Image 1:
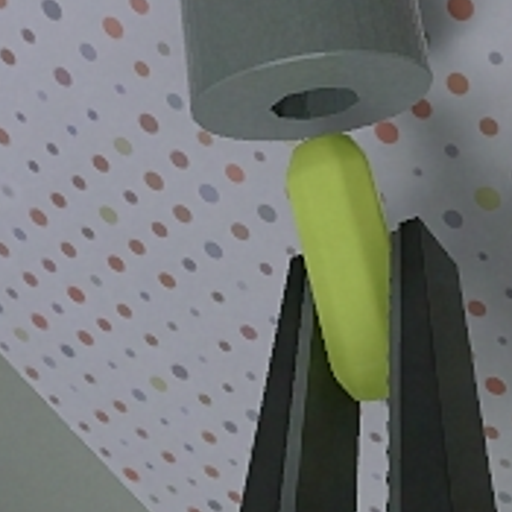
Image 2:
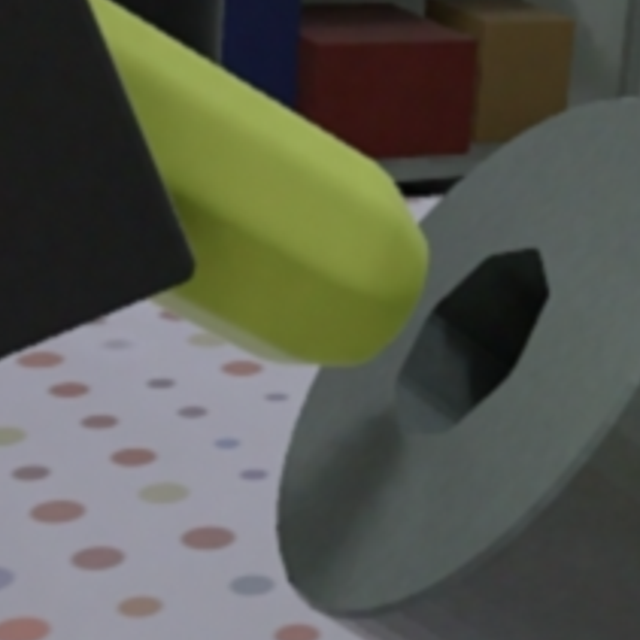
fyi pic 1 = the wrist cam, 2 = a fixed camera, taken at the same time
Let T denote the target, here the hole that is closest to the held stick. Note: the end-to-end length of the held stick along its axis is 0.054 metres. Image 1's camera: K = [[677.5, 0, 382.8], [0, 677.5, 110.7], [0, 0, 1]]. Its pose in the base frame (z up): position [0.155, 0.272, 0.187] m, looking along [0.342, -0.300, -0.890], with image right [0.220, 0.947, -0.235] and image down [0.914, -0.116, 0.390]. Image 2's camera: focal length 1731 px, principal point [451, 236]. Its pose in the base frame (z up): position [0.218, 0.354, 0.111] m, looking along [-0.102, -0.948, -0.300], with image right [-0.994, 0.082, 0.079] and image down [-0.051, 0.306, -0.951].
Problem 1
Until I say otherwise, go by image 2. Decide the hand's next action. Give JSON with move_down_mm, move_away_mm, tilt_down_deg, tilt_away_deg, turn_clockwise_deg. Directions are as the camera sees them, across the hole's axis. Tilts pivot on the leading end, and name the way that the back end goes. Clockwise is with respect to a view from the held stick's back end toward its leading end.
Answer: {"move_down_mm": -1.4, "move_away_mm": -1.1, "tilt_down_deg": -6, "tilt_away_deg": 3, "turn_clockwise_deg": 0}
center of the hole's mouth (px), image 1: [315, 104]
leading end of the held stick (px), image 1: [320, 140]
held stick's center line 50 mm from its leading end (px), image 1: [382, 375]
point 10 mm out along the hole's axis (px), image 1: [322, 147]
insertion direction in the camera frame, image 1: [-0.18, -0.94, 0.30]
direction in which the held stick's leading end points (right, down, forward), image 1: [-0.27, -0.93, 0.24]
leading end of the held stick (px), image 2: [387, 301]
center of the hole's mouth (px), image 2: [468, 340]
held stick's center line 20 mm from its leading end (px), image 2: [193, 191]
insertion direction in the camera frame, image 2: [0.73, 0.56, 0.40]
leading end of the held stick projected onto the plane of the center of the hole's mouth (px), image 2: [454, 350]
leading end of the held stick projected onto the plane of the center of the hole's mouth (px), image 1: [315, 107]
